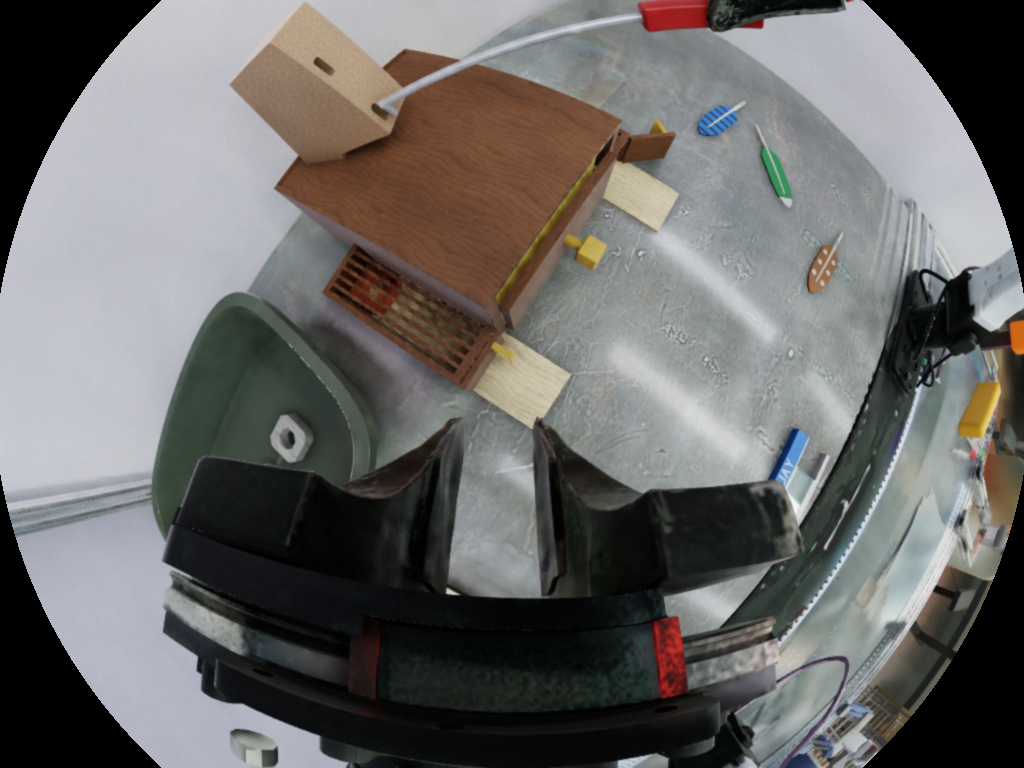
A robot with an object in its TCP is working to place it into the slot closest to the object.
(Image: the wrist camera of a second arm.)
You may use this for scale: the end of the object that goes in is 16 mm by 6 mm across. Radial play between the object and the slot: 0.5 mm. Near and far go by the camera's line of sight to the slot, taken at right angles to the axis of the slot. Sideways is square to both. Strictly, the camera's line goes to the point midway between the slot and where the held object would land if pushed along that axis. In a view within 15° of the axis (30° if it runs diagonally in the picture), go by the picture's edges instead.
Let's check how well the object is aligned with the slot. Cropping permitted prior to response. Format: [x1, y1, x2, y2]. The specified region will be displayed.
[340, 40, 460, 160]
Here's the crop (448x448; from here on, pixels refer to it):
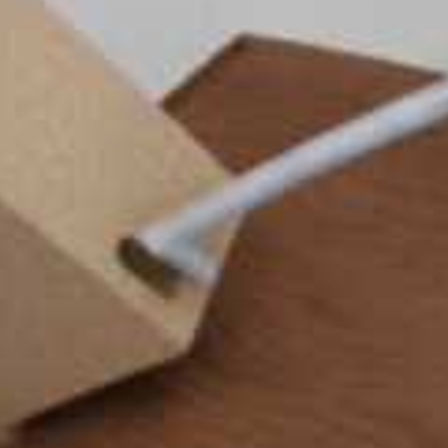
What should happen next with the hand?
Tilt the object's rear end 6 deg toward the bottom of the picture and 12 deg nearer to the camera, pivoting on its leading end. Twist it 5 deg anticlockwise, as seen from its rear end. Then push it straight in.
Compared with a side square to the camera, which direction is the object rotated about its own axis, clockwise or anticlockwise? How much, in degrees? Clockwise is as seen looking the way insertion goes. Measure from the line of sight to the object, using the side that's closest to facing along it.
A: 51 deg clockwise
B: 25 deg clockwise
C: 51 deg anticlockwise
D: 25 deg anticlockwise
D
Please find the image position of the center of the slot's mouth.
(148, 269)
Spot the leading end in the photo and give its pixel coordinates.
(169, 259)
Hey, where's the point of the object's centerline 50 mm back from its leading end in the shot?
(414, 138)
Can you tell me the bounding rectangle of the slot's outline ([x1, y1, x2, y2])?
[116, 235, 179, 301]
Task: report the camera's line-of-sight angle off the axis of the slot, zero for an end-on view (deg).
50 deg
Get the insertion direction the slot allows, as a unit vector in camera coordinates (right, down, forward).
[-0.91, -0.13, 0.40]
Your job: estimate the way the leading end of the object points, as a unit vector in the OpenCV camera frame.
[-0.93, 0.11, 0.36]
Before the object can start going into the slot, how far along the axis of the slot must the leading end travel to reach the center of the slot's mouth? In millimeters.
5 mm
